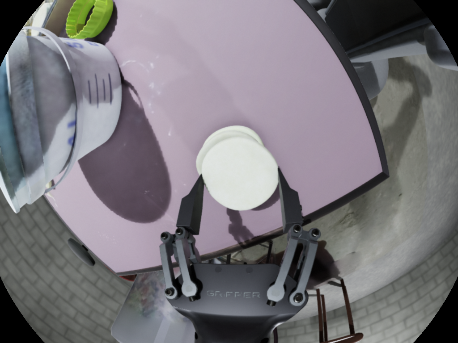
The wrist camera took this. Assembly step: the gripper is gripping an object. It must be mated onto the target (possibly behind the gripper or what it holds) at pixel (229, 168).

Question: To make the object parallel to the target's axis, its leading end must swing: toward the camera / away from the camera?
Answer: Toward
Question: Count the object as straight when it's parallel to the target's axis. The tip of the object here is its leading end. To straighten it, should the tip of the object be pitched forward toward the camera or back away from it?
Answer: The tip should be pitched forward toward the camera.
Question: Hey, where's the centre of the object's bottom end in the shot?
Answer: (240, 173)
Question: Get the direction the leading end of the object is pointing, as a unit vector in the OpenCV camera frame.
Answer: [0.14, -0.32, 0.94]
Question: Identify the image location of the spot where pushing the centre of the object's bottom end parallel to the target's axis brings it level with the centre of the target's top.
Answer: (241, 170)
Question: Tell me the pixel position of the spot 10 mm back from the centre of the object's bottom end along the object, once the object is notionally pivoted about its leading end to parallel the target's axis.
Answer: (239, 178)
